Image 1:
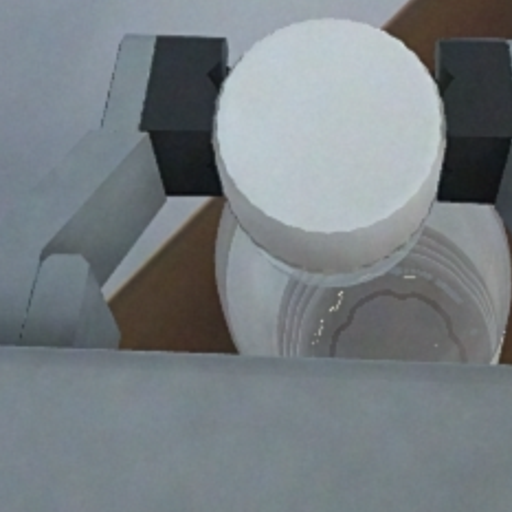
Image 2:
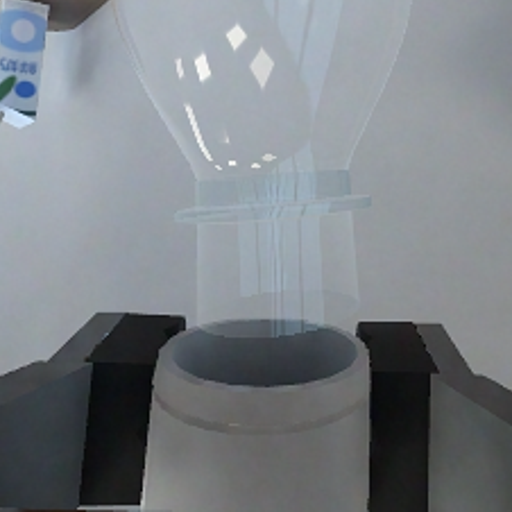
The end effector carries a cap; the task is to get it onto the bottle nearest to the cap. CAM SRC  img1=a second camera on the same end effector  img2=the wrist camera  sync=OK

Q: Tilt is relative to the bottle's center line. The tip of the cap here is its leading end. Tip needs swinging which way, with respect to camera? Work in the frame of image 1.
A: Toward the camera.

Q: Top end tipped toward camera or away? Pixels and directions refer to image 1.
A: toward

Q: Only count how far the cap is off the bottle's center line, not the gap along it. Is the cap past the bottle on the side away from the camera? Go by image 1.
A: No

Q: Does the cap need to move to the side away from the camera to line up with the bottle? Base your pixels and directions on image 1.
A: Yes

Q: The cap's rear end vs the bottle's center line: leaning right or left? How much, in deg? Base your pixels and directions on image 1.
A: right, 6°

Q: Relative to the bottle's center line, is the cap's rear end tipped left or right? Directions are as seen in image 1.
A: right
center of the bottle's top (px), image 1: (331, 178)
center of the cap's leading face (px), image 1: (330, 164)
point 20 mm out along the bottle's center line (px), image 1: (315, 133)
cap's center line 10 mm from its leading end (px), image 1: (329, 140)
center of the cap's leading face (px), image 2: (266, 346)
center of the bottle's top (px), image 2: (275, 215)
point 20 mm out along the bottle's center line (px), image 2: (281, 348)
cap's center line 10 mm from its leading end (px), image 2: (261, 426)
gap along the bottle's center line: 18.3 mm
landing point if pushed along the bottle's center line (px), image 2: (262, 217)
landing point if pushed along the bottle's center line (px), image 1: (343, 203)
